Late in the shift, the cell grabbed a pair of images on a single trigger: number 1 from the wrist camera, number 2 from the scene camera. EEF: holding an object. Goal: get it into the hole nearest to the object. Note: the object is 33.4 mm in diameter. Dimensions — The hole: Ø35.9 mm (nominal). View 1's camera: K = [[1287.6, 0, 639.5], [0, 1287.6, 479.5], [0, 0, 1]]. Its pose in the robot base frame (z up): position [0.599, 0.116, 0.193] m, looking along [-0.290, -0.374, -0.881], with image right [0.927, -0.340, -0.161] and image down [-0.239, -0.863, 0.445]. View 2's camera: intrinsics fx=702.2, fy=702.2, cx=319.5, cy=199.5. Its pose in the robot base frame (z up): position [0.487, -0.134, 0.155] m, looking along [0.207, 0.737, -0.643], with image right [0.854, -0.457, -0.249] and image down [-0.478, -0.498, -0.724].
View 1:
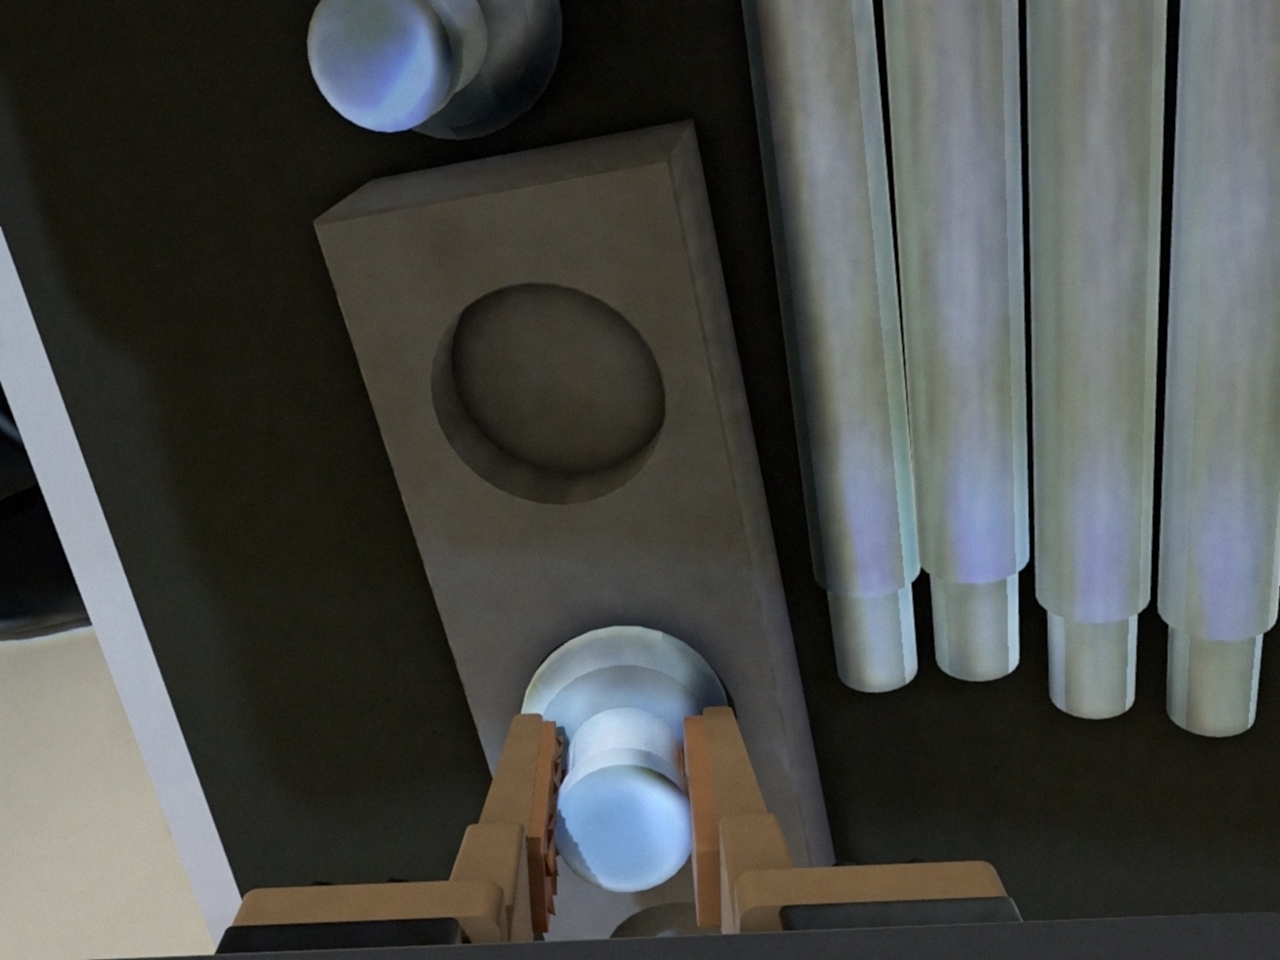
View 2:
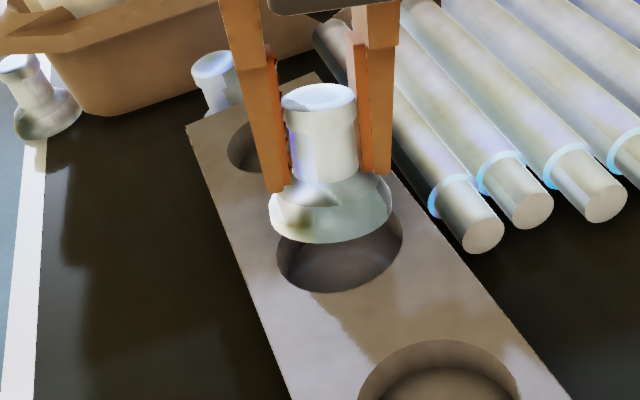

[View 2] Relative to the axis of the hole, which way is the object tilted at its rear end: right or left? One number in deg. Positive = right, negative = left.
10
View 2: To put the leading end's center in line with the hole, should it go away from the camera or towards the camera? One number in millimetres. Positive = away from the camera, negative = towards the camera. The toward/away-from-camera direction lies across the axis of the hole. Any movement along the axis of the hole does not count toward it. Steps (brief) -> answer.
View 2: leading end at (330, 211), hole at (338, 242)
View 1: leading end at (625, 723), hole at (630, 718)
Let g be the gap along the axis, d the offset away from view 2's camera, and s the offset to the right in view 2
s ≈ 0.8 mm
In view 2 it looks 8.8 mm out along the axis: 0.72 g + 0.69 d = 8.8
In view 1 it looks 1.0 mm out along the axis: 0.62 g - 0.75 d - 0.22 s = 1.0
Solving: g = 7.7 mm, d = 4.8 mm
So: -4.8
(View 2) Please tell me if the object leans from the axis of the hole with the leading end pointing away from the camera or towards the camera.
Towards
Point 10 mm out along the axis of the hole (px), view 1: (620, 756)
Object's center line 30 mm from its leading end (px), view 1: (625, 818)
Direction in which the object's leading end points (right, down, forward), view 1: [-0.01, -0.25, 0.97]
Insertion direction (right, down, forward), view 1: [0.16, -0.45, 0.88]
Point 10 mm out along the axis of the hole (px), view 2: (329, 217)
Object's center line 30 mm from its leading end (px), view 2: (318, 108)
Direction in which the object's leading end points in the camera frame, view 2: [0.11, 0.88, 0.47]
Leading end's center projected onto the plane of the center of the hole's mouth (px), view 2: (337, 230)
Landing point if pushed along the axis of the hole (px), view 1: (633, 695)
